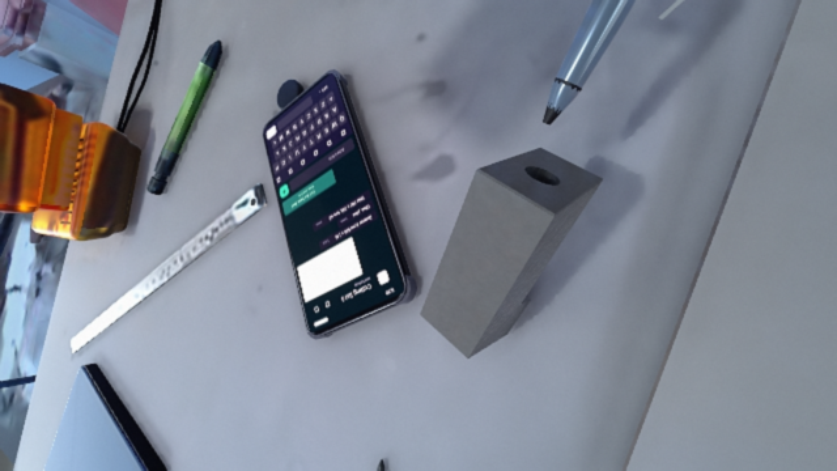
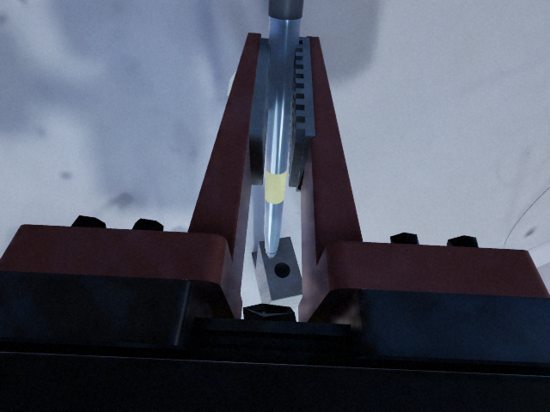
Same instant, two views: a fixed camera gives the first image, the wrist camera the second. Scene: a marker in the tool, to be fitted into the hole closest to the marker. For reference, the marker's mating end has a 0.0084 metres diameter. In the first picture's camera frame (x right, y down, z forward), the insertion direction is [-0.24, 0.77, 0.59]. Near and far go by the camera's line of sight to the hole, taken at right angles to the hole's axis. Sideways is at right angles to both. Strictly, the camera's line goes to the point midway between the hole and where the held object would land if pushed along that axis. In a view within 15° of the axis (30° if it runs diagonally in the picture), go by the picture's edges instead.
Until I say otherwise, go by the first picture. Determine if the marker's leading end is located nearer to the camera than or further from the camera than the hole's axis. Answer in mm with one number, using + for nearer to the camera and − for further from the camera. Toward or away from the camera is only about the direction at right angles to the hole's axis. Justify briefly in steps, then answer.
The first picture: leading end at (546, 123), hole at (542, 175)
The second picture: leading end at (270, 258), hole at (282, 270)
Let g be the gap along the axis, d the offset away from the first picture's camera, and s the offset to the right in the first picture
s ≈ -5.2 mm
In the first picture it looks 12.3 mm out along the axis: 0.94 g + 0.33 d + 0.01 s = 12.3
In the second picture it looks -8.5 mm across the axis (right is positive): -0.76 d + 0.65 s = -8.5
Solving: g = 10.8 mm, d = 6.7 mm
Answer: -6.7
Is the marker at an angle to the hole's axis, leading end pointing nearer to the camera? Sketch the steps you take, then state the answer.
If it were straight, the marker would be seen about 78° from end-on
It's seen about 89° from end-on
Its tail end leans 89 - 78 = 11° further from the camera, so its leading end points nearer to the camera
Answer: Yes
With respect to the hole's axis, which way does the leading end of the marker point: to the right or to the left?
Left
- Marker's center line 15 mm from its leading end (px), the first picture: (579, 63)
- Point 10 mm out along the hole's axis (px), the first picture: (561, 139)
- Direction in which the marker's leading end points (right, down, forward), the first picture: [-0.36, 0.82, 0.45]
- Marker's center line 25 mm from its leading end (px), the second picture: (272, 232)
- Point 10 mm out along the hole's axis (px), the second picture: (284, 264)
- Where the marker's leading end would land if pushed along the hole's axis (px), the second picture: (269, 264)
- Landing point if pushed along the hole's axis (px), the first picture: (528, 160)
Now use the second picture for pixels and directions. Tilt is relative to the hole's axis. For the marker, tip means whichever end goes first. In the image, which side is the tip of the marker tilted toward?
Right
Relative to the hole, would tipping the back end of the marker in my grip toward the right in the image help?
Yes
